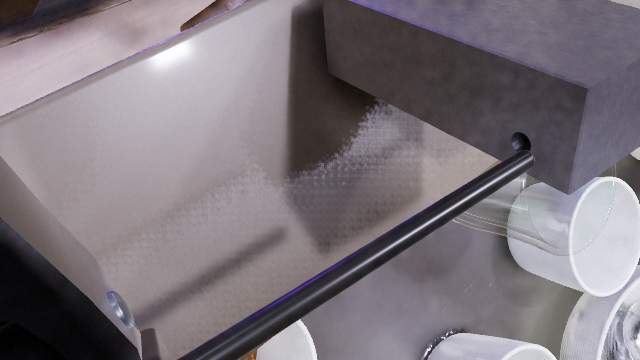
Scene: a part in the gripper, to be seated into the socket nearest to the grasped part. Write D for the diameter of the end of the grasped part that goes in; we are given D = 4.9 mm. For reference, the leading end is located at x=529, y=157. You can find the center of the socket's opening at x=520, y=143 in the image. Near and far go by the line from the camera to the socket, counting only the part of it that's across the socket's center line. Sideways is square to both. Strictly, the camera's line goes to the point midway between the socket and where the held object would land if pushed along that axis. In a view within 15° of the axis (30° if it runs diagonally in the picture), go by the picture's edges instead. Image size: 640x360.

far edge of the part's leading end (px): x=523, y=160
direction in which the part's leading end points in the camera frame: [0.82, -0.46, 0.32]
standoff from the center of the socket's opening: 8.1 mm
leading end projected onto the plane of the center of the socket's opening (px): x=552, y=143

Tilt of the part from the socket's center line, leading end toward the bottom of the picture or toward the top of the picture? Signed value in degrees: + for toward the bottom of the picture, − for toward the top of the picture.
-1

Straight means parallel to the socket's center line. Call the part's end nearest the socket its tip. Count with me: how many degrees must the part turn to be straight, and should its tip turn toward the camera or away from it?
8 degrees, away from the camera.

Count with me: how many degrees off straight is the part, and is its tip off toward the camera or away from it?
8 degrees, toward the camera.

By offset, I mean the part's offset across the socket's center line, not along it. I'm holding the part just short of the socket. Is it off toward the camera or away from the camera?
It's off toward the camera.

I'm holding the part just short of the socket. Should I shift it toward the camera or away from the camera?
I should shift it away from the camera.
